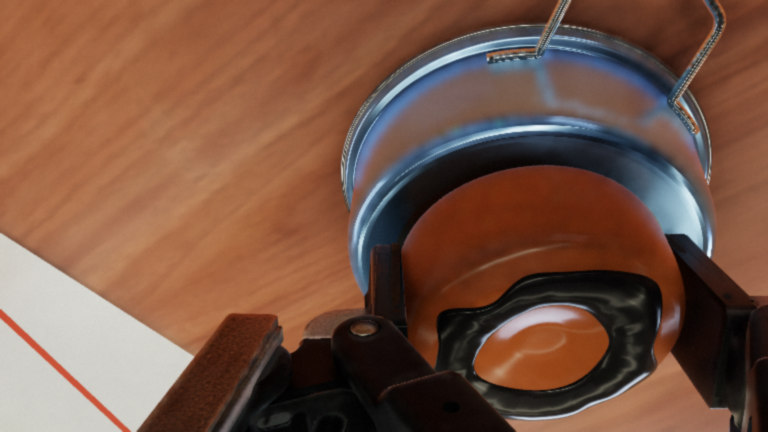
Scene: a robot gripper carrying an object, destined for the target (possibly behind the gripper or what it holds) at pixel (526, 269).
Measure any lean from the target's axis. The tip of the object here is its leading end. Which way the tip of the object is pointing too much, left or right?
It points too much to the left.
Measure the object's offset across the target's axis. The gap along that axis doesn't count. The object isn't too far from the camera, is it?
No, it isn't.
